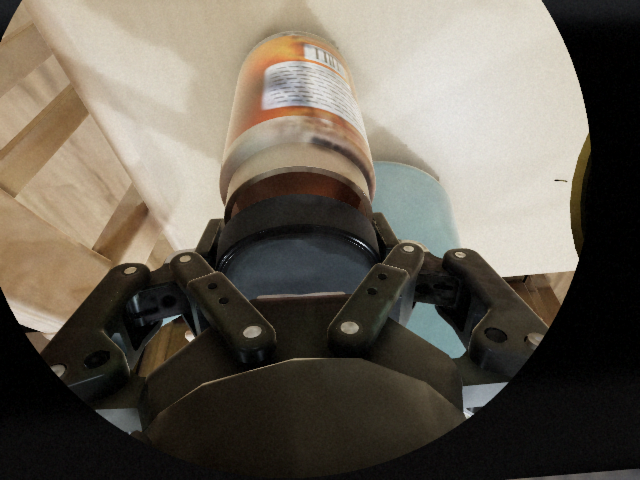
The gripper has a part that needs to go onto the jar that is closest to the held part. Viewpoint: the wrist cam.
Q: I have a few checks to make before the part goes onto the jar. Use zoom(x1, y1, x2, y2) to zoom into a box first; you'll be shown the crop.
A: zoom(190, 100, 450, 360)
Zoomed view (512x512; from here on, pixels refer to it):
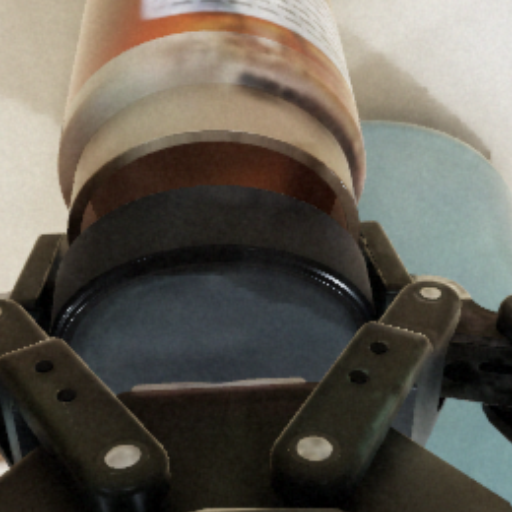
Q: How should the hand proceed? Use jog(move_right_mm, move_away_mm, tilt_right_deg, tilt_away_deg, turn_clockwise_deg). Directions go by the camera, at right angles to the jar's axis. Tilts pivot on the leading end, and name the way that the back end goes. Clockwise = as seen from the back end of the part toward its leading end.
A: jog(0.6, -15.0, -1, 0, 0)
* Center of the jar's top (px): [215, 246]
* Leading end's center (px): [214, 298]
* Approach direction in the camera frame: [-0.05, -0.76, 0.65]
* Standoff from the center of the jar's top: 3 mm
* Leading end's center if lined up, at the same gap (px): [215, 256]
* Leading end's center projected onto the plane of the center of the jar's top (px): [213, 288]
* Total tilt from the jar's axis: 1°
